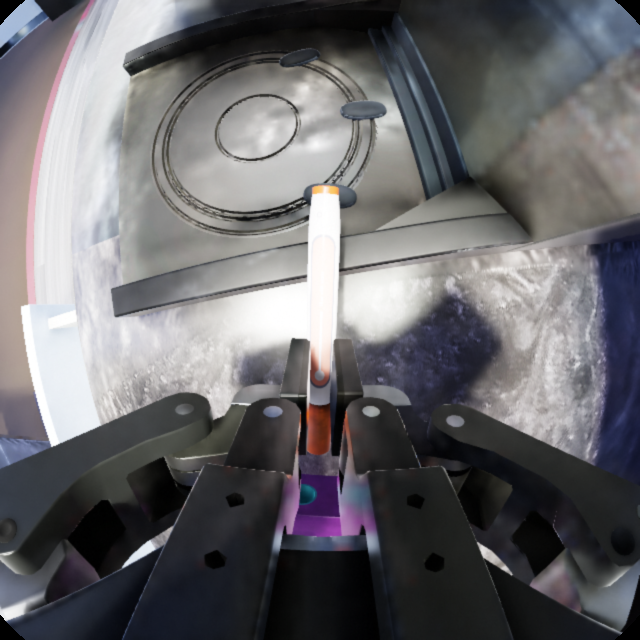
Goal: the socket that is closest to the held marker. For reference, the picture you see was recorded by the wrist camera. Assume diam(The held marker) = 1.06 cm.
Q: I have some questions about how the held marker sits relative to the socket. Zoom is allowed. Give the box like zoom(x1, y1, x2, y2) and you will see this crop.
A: zoom(240, 350, 410, 520)
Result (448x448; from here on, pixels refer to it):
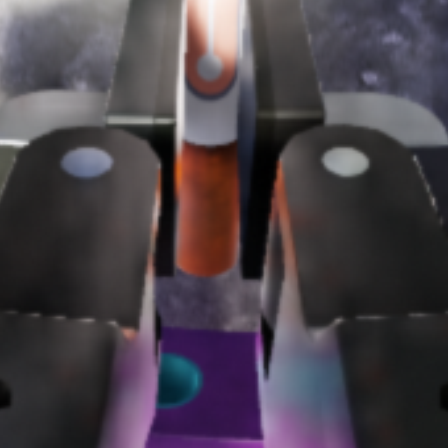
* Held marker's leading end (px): (205, 256)
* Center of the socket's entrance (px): (163, 379)
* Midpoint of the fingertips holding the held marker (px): (212, 35)
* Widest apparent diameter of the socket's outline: 69 px
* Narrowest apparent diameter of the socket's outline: 48 px
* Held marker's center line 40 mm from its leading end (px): (212, 22)
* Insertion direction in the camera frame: [-0.01, 0.97, 0.25]
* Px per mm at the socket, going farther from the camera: 4.2
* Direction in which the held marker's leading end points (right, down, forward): [-0.03, 0.96, 0.28]
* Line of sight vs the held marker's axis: 50 deg
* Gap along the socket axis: 24.8 mm
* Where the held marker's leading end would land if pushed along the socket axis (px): (204, 364)
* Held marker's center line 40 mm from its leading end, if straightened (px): (207, 18)
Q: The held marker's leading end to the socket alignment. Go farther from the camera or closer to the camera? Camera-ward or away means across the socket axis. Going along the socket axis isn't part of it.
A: Closer
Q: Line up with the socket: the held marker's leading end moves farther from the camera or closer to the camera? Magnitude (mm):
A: Closer, 3.7 mm
